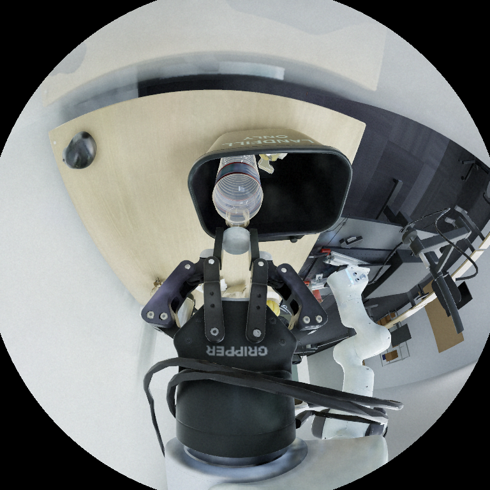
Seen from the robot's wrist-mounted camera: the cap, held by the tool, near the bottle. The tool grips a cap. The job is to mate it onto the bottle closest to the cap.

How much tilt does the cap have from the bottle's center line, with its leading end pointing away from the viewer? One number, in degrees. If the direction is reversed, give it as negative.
-1.0
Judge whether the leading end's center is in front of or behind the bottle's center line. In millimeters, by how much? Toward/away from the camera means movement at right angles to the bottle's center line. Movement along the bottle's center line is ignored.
3.9 mm behind
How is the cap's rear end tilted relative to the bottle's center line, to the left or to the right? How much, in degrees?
0.2 degrees left
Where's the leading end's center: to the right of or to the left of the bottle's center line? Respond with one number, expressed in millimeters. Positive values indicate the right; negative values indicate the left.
-0.9
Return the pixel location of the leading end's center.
[236, 237]
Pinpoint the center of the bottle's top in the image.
[237, 221]
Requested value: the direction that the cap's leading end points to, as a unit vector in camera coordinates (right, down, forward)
[-0.02, -0.75, 0.66]
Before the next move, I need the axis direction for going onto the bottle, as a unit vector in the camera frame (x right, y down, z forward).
[-0.03, -0.74, 0.67]
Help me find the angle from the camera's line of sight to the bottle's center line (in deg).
40.3
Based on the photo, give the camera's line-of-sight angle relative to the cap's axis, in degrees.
46.3
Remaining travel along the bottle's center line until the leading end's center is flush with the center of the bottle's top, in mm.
19.3 mm
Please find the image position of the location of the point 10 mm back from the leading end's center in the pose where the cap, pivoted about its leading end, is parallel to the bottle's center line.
[236, 244]
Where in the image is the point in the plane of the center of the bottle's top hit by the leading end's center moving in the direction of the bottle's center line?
[236, 224]
